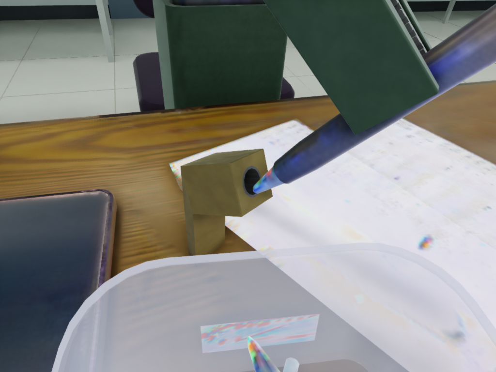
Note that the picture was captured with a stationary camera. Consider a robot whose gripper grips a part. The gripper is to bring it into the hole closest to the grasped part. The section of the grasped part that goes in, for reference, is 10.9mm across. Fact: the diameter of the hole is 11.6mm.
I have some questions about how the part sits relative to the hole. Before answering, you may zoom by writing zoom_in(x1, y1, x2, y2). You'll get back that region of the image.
zoom_in(190, 130, 320, 260)
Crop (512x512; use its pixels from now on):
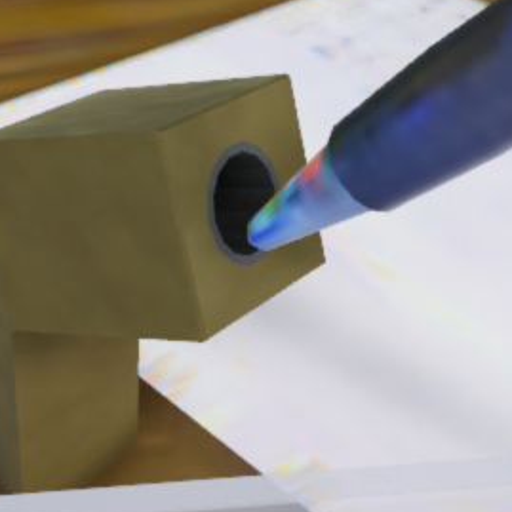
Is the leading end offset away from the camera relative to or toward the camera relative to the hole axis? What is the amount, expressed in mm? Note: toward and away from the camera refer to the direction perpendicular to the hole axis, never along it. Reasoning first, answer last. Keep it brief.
Leading end at (251, 240), hole at (245, 203)
Gap along the axis ≈ 1.4 mm
Pushed straight in, it lands at (240, 240)
Its miss has a component of 5.0 px toward the camera
Scale that way ≈ 5.47 px/mm
Offset = 5.0 / 5.47 = 0.9 mm
=> toward, 0.9 mm
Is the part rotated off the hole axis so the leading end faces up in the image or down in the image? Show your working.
Leading end at (251, 240)
30 mm back along its center line: (450, 109)
If it were straight, that would be at (503, 242)
The difference has a component of 132.2 px up in the image
At about 10.56 px/mm, that's 132.2 / 10.56 = 12.5 mm
Its rear end leans asin(12.5 / 30) = 25° that way, so its leading end points down in the image
=> down
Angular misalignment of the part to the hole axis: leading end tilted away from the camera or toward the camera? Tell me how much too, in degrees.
away, 10 degrees
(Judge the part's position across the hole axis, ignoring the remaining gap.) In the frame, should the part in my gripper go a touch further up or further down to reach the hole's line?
up
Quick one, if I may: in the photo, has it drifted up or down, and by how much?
Down, 4.1 mm
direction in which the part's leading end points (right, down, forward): [-0.61, 0.42, 0.67]
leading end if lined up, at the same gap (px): (256, 203)
